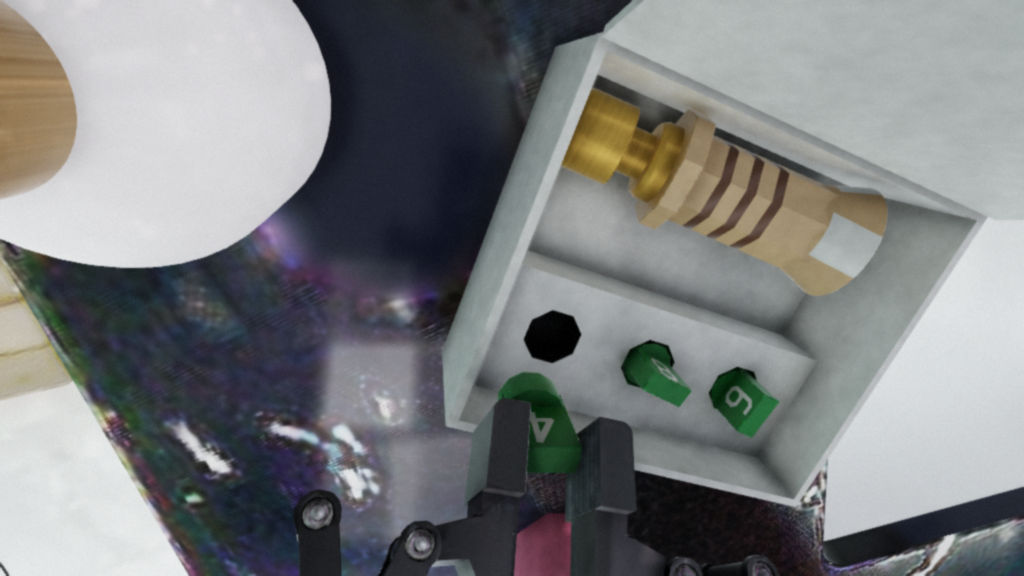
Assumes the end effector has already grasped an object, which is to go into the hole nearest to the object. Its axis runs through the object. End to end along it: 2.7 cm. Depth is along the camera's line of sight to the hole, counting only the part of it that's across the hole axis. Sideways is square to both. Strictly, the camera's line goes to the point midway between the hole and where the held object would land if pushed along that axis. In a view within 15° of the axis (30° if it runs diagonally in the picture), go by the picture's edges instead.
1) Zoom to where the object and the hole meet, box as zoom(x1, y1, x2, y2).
zoom(350, 270, 630, 550)
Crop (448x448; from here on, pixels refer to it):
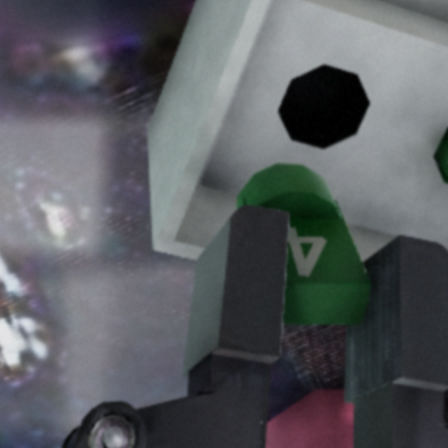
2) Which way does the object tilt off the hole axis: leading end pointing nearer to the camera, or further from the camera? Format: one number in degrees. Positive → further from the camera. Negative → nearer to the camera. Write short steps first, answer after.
Leading end at [282, 200]
20 mm back along its center line: [303, 273]
If it were straight, that would be at [306, 276]
The difference has a component of 3.3 px nearer to the camera
At about 5.65 px/mm, that's 3.3 / 5.65 = 0.6 mm
Its rear end leans asin(0.6 / 20) = 2° that way, so its leading end points further from the camera
=> 2
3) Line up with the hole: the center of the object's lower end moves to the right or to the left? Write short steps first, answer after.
Leading end at [282, 200], hole at [324, 107]
Gap along the axis ≈ 31.6 mm
Pushed straight in, it lands at [255, 114]
Its miss has a component of 67.0 px to the left
Scale that way ≈ 4.97 px/mm
Offset = 67.0 / 4.97 = 13.5 mm
=> right
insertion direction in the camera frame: [-0.15, -0.35, 0.92]
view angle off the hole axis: 29 deg
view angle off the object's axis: 32 deg
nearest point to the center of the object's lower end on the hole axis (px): [365, 190]
